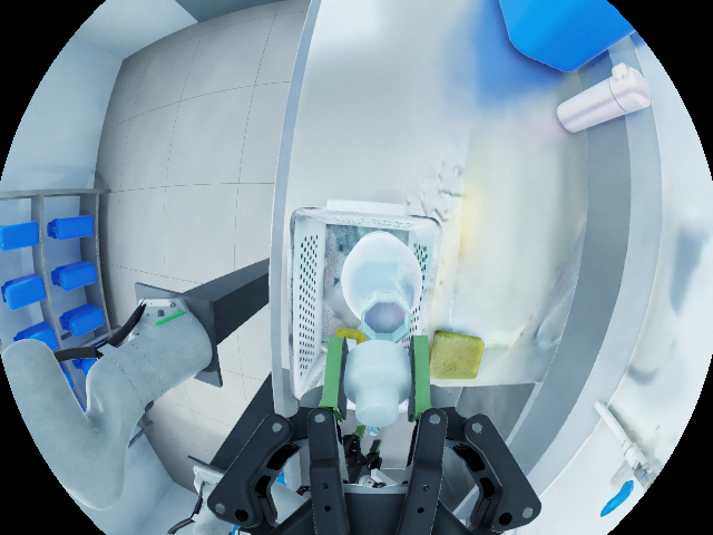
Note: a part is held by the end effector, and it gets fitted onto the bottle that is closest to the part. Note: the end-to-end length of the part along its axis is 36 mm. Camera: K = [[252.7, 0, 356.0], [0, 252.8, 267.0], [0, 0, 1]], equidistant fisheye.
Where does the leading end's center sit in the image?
[377, 362]
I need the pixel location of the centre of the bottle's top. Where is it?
[385, 323]
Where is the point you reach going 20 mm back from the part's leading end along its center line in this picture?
[377, 390]
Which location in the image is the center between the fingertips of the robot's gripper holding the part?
[378, 348]
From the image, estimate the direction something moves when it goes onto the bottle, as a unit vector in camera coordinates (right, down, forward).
[0.07, -0.19, 0.98]
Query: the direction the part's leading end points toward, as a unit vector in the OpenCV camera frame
[0.07, -0.38, 0.92]
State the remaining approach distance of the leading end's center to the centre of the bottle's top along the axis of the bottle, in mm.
10 mm
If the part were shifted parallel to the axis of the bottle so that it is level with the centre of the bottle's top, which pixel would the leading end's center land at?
[377, 353]
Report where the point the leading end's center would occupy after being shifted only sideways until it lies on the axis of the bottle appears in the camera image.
[386, 331]
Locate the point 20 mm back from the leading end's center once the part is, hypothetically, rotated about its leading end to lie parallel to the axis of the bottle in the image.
[377, 385]
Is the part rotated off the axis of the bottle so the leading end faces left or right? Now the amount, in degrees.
1 degree right
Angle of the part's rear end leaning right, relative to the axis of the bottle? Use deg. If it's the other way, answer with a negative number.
-1
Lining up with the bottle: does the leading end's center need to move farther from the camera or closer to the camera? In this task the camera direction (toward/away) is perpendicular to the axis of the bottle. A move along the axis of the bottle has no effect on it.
Closer
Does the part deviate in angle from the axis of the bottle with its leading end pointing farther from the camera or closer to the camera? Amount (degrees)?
11 degrees closer
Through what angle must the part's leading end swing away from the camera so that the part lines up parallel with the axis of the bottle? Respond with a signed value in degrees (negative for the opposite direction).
11
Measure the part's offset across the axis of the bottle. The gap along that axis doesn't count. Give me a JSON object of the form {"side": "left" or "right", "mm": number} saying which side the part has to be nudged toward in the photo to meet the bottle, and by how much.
{"side": "right", "mm": 5}
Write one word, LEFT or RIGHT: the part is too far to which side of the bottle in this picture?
LEFT
